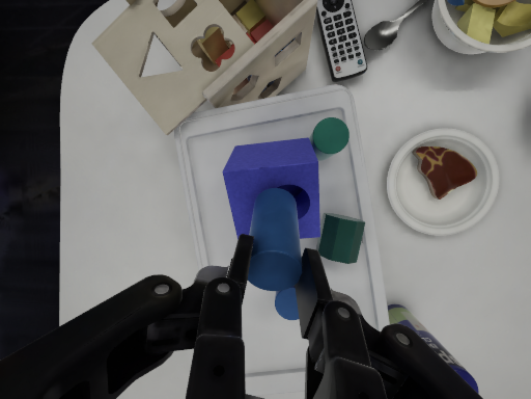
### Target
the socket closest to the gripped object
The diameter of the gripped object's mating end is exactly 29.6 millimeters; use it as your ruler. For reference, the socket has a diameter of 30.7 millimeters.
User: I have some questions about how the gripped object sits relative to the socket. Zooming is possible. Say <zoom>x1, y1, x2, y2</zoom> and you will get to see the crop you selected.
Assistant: <zoom>220, 140, 380, 300</zoom>
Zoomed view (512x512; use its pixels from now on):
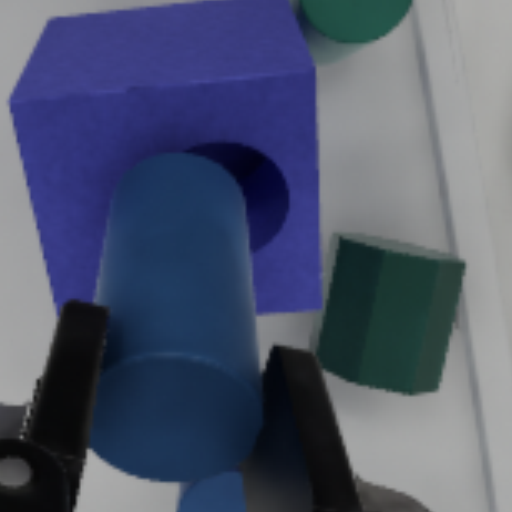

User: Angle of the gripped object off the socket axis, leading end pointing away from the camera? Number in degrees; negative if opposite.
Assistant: -3

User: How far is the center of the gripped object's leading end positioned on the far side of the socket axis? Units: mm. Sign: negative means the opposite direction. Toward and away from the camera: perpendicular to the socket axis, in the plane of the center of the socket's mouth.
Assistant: -1.0

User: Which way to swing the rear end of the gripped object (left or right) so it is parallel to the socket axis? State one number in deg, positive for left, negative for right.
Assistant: -1

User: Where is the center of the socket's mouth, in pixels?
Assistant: (220, 203)

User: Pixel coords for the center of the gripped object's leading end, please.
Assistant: (177, 209)

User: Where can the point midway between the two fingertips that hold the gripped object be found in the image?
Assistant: (176, 370)

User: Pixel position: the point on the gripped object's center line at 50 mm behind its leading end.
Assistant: (171, 378)

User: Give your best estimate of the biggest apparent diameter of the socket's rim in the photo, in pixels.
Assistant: 138 px

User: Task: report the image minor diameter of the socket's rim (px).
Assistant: 118 px

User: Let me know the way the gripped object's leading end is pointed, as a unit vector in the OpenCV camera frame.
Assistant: [0.05, -0.54, 0.84]

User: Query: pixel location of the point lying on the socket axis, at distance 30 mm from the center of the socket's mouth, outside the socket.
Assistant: (226, 283)

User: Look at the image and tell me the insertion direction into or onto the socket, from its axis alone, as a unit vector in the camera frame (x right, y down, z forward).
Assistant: [0.04, -0.49, 0.87]

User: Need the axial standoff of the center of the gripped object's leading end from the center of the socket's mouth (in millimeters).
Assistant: 3.8 mm

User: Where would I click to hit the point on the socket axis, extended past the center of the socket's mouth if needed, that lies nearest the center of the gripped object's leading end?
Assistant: (220, 212)

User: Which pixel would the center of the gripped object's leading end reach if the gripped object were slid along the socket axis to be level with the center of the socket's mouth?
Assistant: (177, 200)
